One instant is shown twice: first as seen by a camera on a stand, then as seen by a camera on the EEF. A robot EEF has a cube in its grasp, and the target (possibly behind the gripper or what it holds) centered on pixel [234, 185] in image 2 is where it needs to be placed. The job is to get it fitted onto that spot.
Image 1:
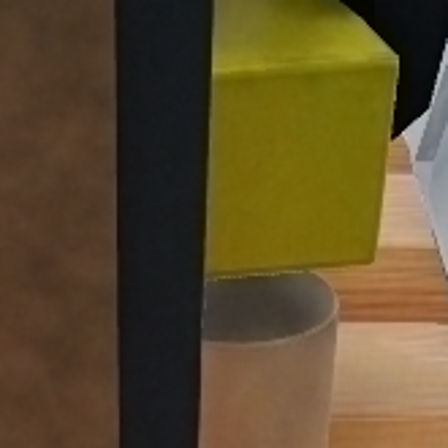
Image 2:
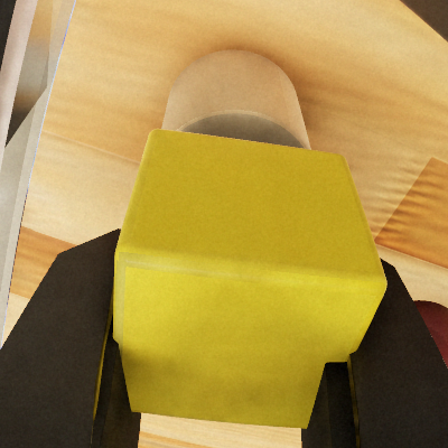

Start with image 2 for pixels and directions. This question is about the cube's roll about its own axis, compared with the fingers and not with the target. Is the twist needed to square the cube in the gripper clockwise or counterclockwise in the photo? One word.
counterclockwise

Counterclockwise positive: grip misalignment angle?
-7.5°
